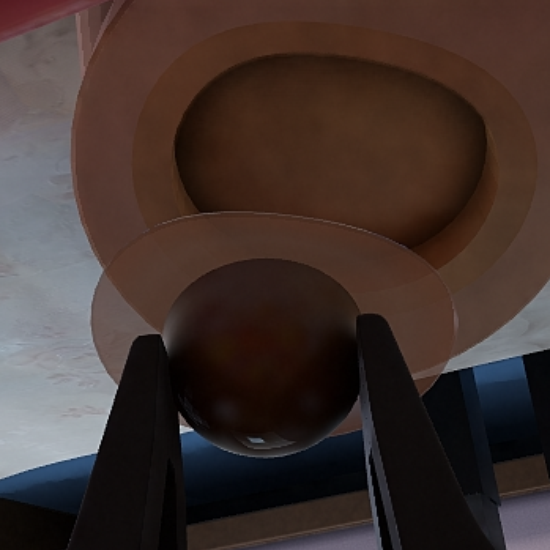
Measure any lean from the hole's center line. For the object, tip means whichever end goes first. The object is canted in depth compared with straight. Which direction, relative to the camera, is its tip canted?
Toward the camera
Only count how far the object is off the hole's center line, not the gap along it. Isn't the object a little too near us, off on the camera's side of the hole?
No
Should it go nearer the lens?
Yes
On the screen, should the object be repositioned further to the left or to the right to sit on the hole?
It should be repositioned further to the right.
